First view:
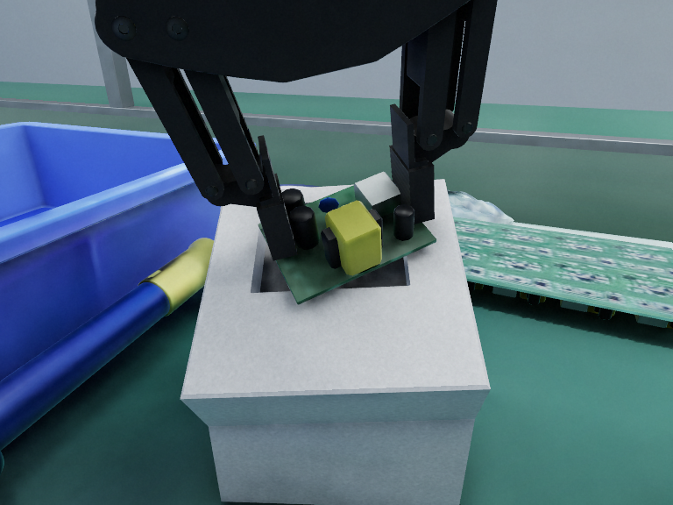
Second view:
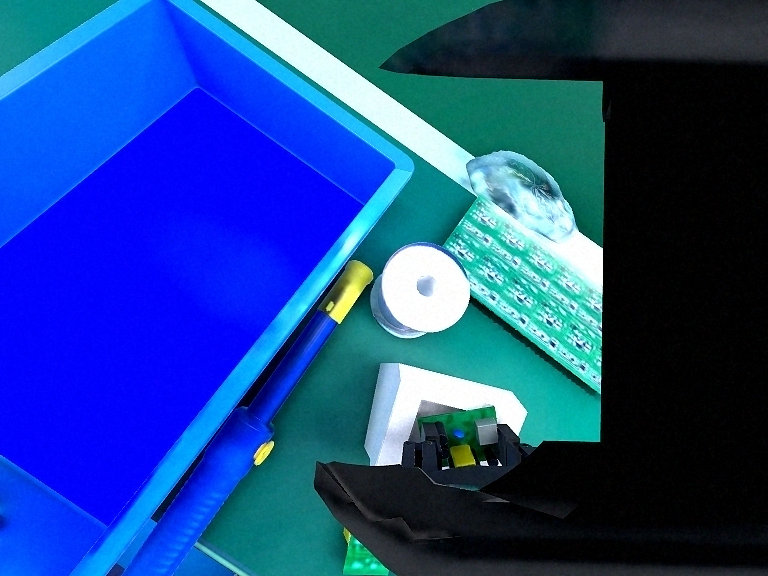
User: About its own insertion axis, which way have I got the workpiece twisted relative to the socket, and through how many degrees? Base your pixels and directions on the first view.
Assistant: Counterclockwise, through 25 degrees.
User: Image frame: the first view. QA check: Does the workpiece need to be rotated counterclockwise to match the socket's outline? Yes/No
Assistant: No
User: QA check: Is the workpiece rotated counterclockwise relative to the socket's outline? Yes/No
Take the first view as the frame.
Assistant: Yes
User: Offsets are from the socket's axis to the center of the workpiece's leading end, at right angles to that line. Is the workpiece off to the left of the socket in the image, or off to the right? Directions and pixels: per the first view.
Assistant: It's off to the right.
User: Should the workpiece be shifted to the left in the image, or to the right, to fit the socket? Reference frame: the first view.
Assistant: It should be shifted to the left.
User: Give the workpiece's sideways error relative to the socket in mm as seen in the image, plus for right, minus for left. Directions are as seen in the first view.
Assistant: +5 mm
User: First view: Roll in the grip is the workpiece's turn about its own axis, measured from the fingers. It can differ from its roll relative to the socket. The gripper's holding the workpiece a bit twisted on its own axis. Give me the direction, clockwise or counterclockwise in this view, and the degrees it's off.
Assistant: Counterclockwise, 11°
